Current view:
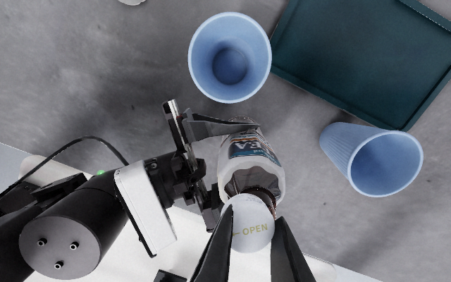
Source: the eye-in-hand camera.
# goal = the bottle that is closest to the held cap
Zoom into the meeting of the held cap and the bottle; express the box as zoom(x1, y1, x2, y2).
zoom(190, 160, 290, 260)
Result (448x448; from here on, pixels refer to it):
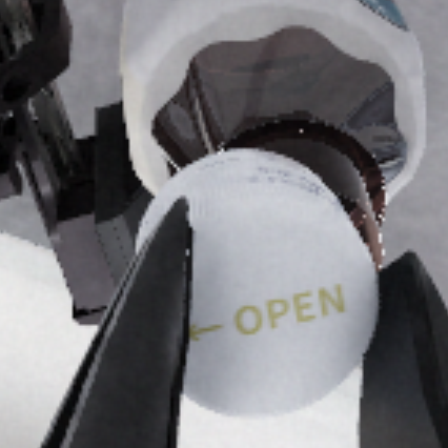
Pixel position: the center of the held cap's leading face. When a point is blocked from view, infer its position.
(241, 250)
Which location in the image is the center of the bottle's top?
(302, 257)
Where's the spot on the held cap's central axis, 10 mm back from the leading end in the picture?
(255, 290)
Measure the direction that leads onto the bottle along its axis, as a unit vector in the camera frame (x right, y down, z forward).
[0.02, -0.31, 0.95]
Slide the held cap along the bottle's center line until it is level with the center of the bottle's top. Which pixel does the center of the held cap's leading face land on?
(238, 218)
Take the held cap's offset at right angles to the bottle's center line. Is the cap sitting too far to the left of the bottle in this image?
Yes
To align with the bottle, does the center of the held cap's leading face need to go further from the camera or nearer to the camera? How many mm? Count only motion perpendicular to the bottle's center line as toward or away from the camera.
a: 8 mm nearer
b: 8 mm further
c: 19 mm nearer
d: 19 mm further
b
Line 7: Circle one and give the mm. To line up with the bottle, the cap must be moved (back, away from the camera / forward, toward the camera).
Back, away from the camera, 8 mm
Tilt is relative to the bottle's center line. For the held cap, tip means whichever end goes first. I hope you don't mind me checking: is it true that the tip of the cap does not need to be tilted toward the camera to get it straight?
No
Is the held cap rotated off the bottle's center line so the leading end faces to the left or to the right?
Left
